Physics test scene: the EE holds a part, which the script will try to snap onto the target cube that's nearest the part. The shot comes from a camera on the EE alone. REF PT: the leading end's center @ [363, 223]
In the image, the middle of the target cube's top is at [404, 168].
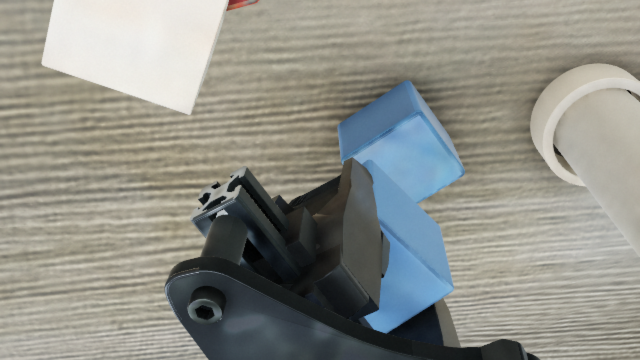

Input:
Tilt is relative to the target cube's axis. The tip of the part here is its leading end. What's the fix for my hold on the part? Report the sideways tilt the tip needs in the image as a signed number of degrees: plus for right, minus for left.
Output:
-3°

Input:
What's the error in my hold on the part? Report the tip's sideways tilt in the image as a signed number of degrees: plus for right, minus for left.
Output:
3°

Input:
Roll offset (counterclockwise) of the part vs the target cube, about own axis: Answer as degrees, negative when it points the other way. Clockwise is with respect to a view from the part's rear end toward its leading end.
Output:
+6

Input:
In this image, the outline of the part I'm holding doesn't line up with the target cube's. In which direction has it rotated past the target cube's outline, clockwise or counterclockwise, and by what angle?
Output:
Counterclockwise, 6°.

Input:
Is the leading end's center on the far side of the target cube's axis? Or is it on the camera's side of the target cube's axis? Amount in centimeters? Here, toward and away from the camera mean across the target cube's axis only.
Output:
0.65 cm to the camera's side

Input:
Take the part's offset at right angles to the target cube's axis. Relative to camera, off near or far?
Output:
Near

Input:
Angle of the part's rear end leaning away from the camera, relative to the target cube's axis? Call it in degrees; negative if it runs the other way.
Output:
+1

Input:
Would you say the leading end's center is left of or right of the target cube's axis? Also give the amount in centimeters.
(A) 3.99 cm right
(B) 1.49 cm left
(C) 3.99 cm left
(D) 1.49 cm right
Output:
B
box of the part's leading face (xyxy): [286, 155, 441, 284]
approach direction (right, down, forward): [-0.02, -0.48, 0.88]
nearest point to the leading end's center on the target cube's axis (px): [422, 232]
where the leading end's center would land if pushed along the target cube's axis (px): [354, 160]
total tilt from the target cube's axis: 3°
